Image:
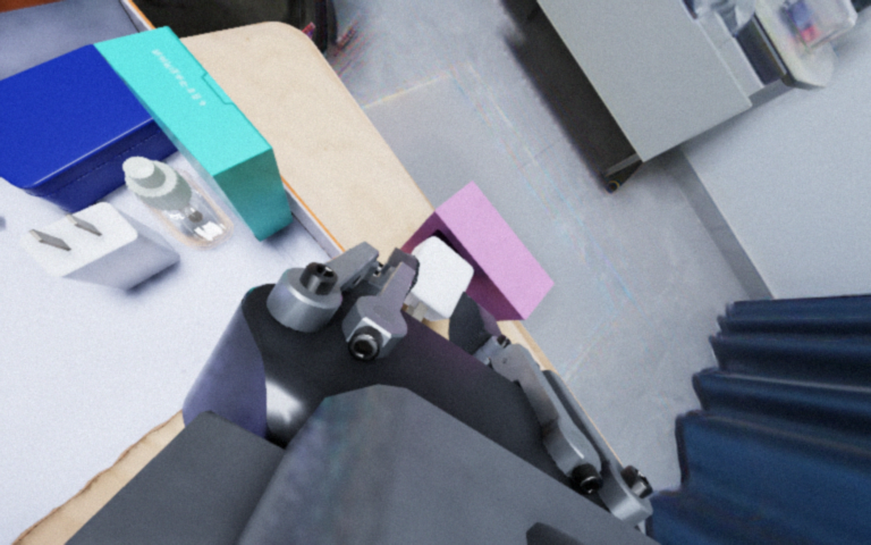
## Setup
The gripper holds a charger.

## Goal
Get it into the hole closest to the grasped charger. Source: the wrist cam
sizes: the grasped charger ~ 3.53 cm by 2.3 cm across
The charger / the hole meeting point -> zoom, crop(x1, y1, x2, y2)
crop(330, 180, 490, 340)
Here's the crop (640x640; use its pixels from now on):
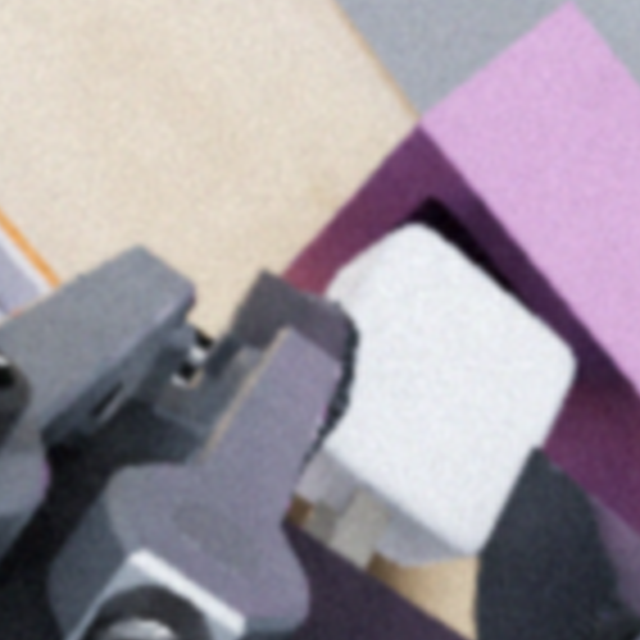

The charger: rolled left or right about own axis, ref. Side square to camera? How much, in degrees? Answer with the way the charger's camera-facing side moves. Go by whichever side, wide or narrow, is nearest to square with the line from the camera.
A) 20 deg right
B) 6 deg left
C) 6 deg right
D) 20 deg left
A
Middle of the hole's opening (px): x=478, y=305
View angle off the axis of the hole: 62 deg

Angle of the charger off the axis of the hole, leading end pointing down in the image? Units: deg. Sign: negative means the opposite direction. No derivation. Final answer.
-16

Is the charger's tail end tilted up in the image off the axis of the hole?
No

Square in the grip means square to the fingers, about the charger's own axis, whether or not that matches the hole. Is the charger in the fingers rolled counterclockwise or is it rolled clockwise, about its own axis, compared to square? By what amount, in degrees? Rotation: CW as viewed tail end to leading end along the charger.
Clockwise, 7 deg

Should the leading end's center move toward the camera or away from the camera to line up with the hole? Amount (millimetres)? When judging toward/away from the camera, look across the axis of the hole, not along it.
Away, 10.8 mm

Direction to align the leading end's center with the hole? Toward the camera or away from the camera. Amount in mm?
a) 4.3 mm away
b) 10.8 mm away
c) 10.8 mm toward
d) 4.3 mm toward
b

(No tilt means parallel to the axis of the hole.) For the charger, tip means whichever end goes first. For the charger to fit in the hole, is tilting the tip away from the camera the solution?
No

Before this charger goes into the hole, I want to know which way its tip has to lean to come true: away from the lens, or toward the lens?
Toward the lens
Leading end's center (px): x=465, y=302
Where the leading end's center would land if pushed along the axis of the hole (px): x=495, y=275
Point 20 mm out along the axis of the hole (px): x=396, y=381
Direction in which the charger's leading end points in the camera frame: [0.43, -0.77, 0.47]

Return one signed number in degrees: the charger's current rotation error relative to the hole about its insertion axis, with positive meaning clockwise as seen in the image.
5
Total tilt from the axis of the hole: 17 deg
